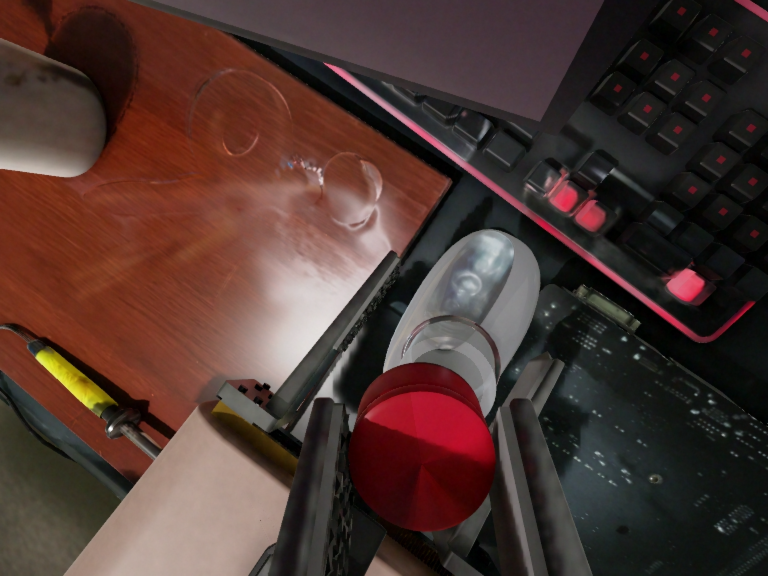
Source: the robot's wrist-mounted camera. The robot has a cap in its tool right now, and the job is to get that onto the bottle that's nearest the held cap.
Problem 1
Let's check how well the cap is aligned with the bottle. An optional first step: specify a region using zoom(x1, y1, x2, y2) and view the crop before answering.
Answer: zoom(340, 260, 600, 520)
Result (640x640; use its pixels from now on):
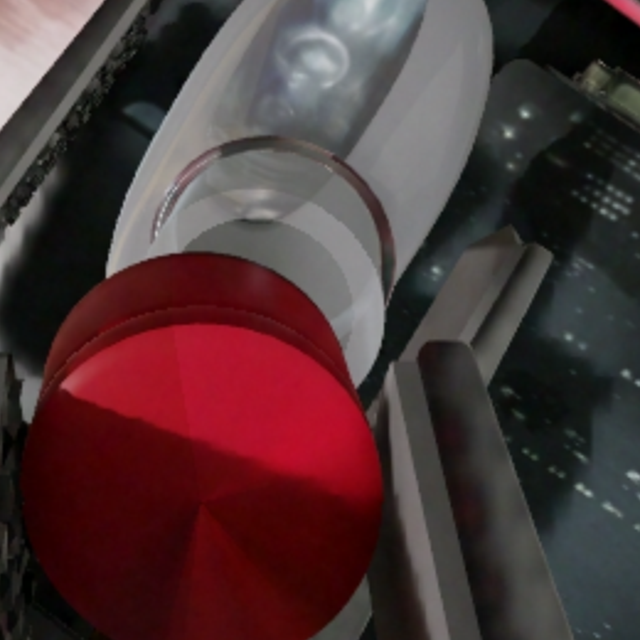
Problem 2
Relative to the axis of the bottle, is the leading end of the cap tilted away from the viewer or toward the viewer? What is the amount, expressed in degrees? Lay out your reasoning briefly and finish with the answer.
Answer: Leading end at (196, 401)
10 mm back along its center line: (199, 453)
If it were straight, that would be at (180, 453)
The difference has a component of 5.8 px toward the viewer
At about 10.39 px/mm, that's 5.8 / 10.39 = 0.6 mm
Its rear end leans asin(0.6 / 10) = 3° that way, so its leading end points away from the viewer
So: Away, 3°
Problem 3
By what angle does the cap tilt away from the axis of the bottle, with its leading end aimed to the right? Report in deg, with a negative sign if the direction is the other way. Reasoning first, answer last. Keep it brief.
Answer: Leading end at (196, 401)
10 mm back along its center line: (199, 453)
If it were straight, that would be at (180, 453)
The difference has a component of 18.2 px to the right
At about 11.55 px/mm, that's 18.2 / 11.55 = 1.6 mm
Its rear end leans asin(1.6 / 10) = 9° that way, so its leading end points to the left
So: -9
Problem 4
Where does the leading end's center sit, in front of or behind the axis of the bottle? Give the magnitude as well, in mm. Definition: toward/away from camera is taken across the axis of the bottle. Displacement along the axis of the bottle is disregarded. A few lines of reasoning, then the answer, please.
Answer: Leading end at (196, 401), bottle at (257, 308)
Gap along the axis ≈ 5.9 mm
Pushed straight on, it lands at (205, 375)
Its miss has a component of 79.9 px away from the viewer
Scale that way ≈ 9.12 px/mm
Offset = 79.9 / 9.12 = 8.8 mm
So: Behind, 8.8 mm
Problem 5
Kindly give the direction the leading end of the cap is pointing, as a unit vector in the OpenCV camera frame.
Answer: [0.07, -0.12, 0.99]
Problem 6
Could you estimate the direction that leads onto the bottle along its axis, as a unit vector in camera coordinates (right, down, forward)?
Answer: [0.23, -0.13, 0.96]
